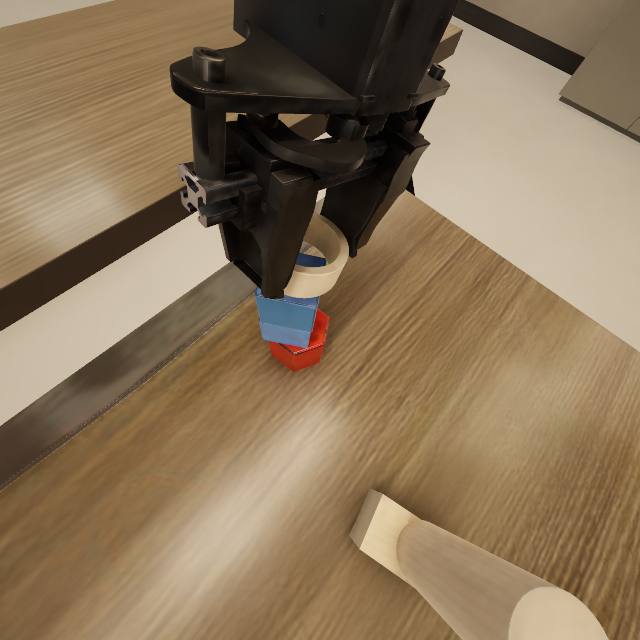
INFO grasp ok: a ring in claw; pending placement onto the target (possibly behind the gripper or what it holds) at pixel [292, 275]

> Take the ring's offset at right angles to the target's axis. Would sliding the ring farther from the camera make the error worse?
Yes
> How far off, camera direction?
1.8 mm too far from the camera.
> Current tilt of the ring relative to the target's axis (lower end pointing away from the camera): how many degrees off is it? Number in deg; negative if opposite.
-9
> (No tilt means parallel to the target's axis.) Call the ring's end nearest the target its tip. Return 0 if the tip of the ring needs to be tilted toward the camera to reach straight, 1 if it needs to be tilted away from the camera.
1
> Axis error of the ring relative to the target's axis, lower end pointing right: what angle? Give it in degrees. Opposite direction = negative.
-11
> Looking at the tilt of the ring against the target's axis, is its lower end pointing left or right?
Left
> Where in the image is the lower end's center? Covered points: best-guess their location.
(295, 263)
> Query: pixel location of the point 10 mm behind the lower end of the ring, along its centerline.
(300, 247)
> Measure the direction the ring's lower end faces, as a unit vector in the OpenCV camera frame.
[-0.29, 0.54, 0.79]
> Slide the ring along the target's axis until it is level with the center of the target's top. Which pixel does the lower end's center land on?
(295, 272)
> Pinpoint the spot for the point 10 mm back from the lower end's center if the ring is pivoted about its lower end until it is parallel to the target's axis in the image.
(296, 249)
